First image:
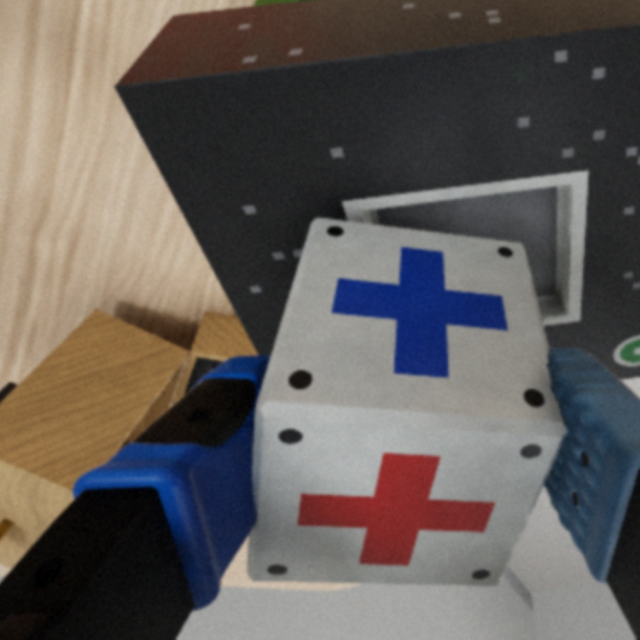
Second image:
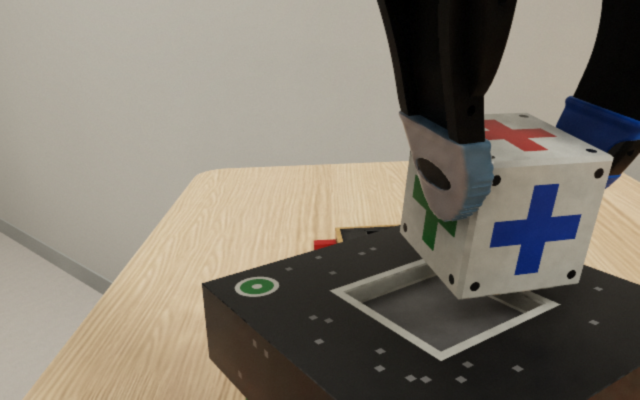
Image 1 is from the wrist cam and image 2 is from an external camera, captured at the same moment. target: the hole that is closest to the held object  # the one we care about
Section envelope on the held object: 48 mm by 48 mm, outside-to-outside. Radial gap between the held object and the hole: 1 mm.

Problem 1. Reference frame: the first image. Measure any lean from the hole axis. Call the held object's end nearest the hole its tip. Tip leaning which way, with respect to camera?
Away from the camera.
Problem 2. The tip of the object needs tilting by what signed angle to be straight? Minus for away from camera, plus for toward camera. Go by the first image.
+8.1°
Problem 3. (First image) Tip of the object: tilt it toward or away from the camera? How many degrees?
Toward, 8.1°
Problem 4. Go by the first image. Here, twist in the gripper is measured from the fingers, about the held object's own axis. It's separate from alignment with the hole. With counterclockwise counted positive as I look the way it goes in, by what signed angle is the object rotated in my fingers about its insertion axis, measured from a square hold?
-8.9°
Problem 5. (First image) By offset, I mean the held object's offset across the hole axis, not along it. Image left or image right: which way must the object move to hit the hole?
Image right
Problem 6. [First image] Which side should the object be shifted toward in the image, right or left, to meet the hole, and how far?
Right, 18 mm
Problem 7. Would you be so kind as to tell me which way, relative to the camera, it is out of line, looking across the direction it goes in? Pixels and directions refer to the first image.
Toward the camera
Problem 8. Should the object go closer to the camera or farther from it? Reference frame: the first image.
Farther
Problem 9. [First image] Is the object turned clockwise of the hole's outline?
Yes.
